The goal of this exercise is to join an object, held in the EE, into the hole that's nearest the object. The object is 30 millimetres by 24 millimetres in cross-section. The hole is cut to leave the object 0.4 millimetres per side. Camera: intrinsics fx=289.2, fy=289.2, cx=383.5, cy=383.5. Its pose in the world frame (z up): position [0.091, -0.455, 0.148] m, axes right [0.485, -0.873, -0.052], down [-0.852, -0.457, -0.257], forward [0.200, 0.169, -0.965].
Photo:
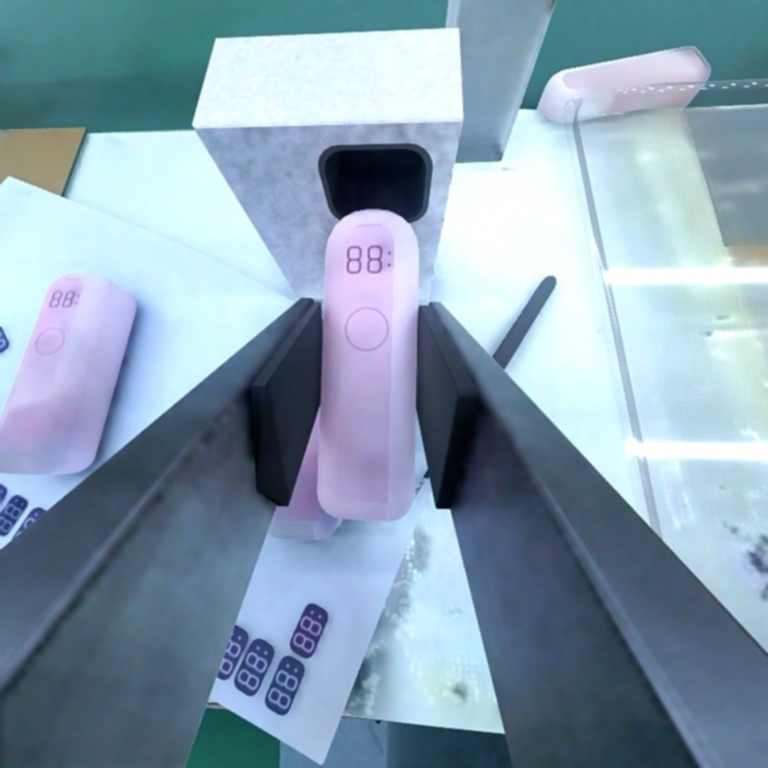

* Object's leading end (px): [375, 223]
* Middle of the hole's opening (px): [376, 189]
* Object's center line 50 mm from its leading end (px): [371, 368]
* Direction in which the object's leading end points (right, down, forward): [0.03, -1.00, 0.05]
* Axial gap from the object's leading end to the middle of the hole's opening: 0.006 m
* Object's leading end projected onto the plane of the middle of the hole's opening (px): [376, 209]
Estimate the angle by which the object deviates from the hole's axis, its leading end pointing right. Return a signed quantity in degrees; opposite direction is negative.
-1.4
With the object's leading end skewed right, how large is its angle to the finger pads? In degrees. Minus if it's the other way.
0.1
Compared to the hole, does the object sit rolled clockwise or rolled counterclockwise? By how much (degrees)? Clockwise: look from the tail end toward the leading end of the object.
Counterclockwise, 2.4°
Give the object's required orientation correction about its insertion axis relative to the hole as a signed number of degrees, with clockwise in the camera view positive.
2.4°
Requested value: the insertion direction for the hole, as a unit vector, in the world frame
[0.89, 0.45, 0.00]
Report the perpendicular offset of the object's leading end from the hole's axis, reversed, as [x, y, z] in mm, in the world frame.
[0.4, -0.7, 7.7]
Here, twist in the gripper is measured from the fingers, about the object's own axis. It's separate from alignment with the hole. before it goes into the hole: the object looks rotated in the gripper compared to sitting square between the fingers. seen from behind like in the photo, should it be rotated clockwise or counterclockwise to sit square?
clockwise
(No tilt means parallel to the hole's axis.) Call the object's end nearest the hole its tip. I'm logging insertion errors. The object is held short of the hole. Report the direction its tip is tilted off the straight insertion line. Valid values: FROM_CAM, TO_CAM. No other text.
TO_CAM
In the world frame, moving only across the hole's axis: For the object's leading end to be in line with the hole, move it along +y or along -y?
-y
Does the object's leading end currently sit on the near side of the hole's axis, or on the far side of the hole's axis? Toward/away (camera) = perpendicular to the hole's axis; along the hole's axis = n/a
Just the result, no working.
Far side
